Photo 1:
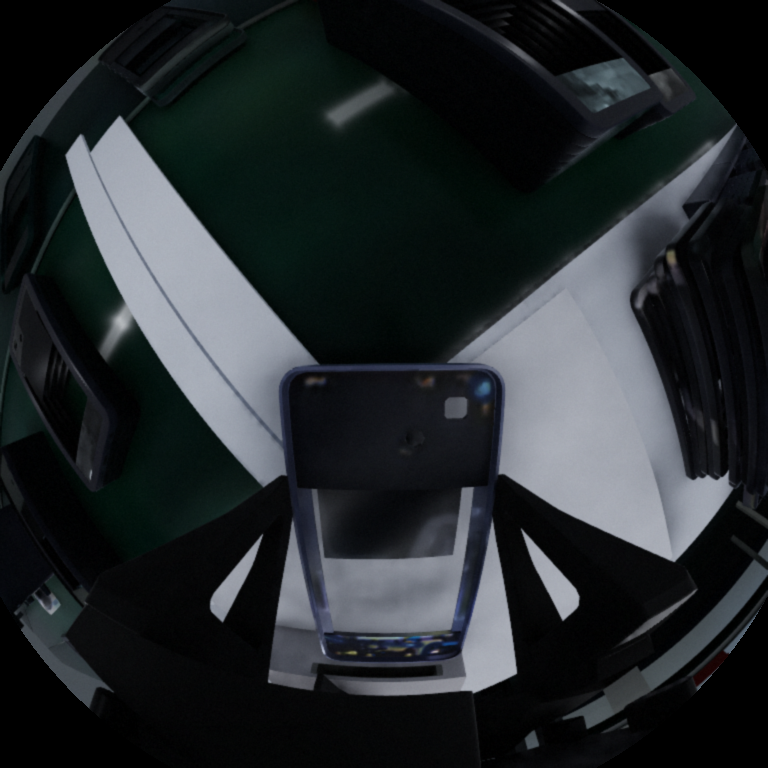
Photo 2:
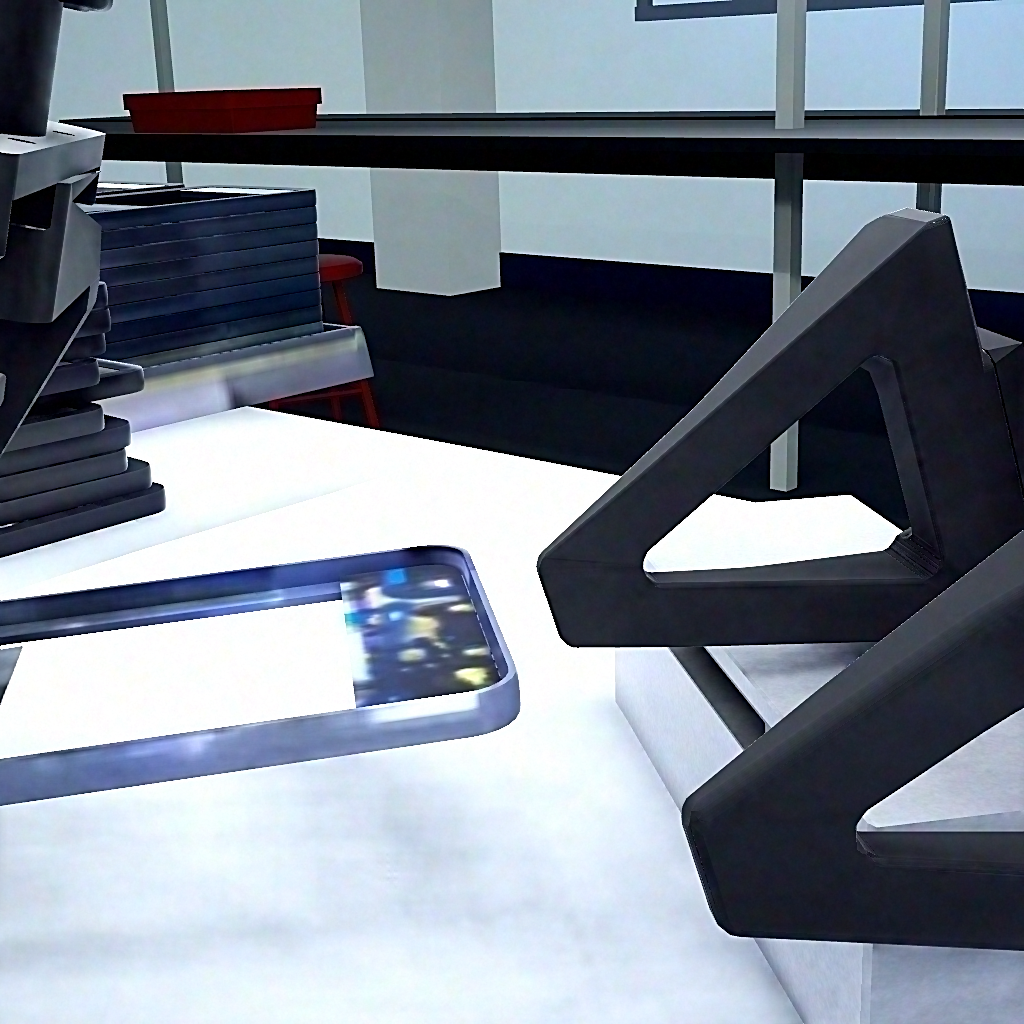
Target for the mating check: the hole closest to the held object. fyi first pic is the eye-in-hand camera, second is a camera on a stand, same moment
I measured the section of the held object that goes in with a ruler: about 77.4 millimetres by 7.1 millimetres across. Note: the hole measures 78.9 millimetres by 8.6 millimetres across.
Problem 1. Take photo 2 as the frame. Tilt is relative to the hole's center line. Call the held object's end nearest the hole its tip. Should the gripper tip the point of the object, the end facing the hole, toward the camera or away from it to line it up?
Away from it
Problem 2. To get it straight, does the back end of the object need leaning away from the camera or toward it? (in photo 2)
Toward the camera
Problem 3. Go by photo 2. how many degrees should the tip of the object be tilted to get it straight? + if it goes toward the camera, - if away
-2°
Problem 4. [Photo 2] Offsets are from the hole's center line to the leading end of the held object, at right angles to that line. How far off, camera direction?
8 mm too far from the camera.
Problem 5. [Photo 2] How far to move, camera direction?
8 mm toward the camera.
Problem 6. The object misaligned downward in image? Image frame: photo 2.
No
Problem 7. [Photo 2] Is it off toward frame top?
Yes
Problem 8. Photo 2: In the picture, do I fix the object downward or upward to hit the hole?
Fix it downward in the picture.
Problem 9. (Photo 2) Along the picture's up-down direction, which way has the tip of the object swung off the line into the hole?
Upward
